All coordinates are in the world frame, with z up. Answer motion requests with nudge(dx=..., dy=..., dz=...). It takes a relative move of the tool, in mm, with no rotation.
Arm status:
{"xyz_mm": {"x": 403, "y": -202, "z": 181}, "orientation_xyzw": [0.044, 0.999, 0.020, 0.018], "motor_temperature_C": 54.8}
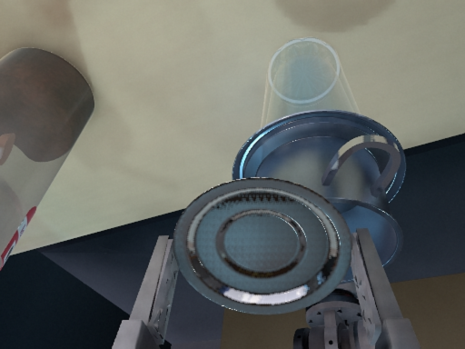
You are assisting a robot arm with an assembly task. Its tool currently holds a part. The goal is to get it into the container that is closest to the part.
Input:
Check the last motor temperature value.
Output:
54.8 C
